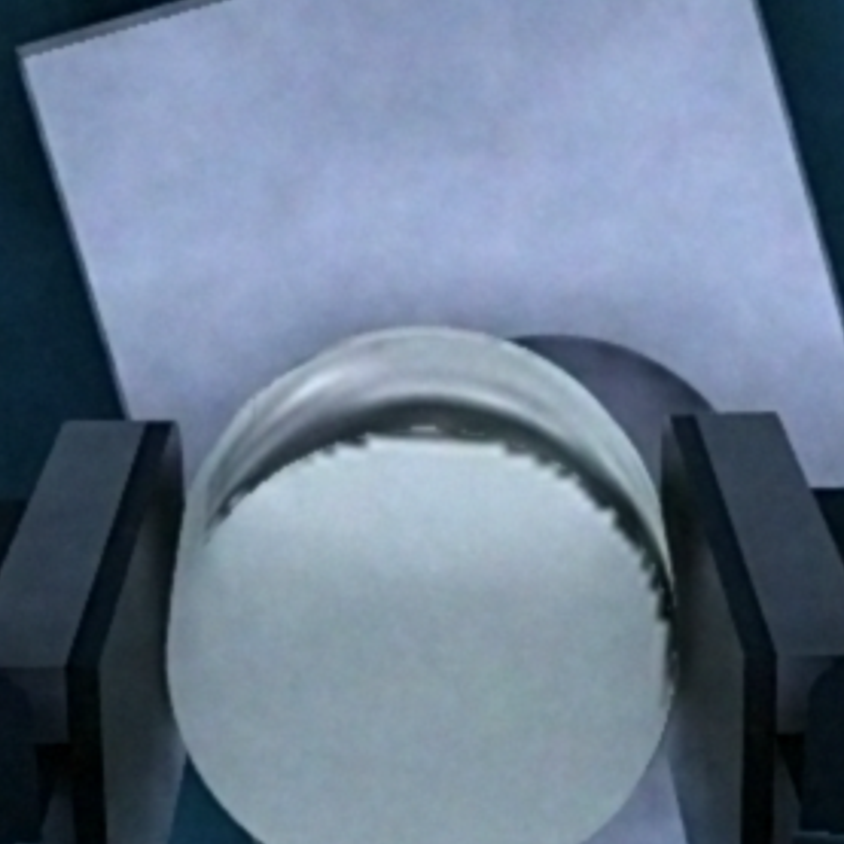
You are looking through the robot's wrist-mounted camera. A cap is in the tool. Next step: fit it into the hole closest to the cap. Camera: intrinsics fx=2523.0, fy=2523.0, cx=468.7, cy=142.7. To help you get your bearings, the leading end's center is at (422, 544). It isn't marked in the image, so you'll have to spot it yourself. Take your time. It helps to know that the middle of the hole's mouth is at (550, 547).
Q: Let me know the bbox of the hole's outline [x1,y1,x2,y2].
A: [335, 335, 764, 757]

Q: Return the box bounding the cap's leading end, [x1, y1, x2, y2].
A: [191, 324, 651, 755]

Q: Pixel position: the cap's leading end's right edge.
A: (651, 542)

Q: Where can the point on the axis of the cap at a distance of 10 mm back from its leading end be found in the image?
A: (423, 606)

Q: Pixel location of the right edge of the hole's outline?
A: (765, 547)

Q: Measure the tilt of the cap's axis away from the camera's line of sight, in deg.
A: 22

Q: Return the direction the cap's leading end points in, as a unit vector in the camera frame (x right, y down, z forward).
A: [-0.02, -0.23, 0.97]

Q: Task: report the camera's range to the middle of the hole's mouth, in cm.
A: 19.7 cm

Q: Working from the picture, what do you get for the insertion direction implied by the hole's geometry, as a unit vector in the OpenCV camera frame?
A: [-0.01, -0.08, 1.00]

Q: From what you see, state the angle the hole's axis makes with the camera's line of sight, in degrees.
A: 14

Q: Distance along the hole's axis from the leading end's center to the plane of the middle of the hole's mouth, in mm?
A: Unclear when looking along the axis: probably 13 to 34 mm. A look from the side would help.

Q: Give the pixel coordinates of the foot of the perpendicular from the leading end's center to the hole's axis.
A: (569, 657)

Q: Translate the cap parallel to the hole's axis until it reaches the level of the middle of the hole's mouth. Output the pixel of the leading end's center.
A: (425, 451)

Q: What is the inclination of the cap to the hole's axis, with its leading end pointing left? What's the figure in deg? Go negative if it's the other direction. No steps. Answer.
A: 1

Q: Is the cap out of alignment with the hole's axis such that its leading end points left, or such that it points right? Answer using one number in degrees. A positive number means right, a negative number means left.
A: -1

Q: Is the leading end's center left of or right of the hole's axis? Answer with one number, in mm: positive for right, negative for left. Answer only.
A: -10

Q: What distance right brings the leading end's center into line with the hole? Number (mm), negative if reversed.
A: 10

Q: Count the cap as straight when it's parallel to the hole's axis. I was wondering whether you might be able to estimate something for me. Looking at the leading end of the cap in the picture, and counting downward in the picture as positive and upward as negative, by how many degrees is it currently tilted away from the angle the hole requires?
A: -9°

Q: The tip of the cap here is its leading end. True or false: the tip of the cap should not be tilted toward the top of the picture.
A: True

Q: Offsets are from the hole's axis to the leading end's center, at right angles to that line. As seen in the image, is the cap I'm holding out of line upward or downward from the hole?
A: upward

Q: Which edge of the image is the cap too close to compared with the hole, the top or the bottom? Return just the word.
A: top
